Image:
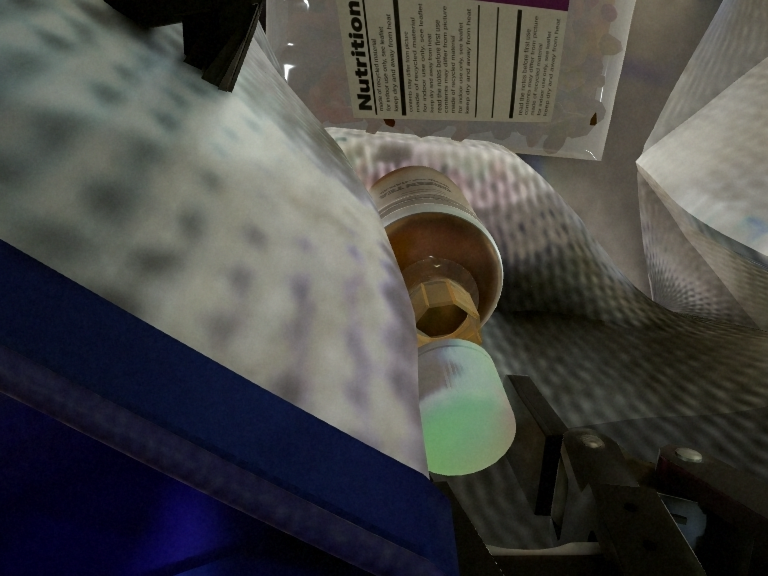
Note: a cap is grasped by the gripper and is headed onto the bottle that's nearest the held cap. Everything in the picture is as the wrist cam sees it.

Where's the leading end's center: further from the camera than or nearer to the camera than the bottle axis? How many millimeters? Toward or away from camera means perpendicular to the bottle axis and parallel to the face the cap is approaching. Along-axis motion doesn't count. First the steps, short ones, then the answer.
Leading end at (444, 379), bottle at (445, 335)
Gap along the axis ≈ 23.2 mm
Pushed straight on, it lands at (436, 345)
Its miss has a component of 8.0 px further from the camera
Scale that way ≈ 2.69 px/mm
Offset = 8.0 / 2.69 = 3.0 mm
Final answer: 3.0 mm further

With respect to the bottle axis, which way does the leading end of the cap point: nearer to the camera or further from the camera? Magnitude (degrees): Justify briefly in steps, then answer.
If it were straight, the cap would be seen about 30° from end-on
It's seen about 42° from end-on
Its tail end leans 42 - 30 = 12° further from the camera, so its leading end points nearer to the camera
Final answer: 12° nearer
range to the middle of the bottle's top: 19.7 cm
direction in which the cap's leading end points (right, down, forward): [-0.04, -0.53, 0.85]
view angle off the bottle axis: 26°
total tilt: 12°
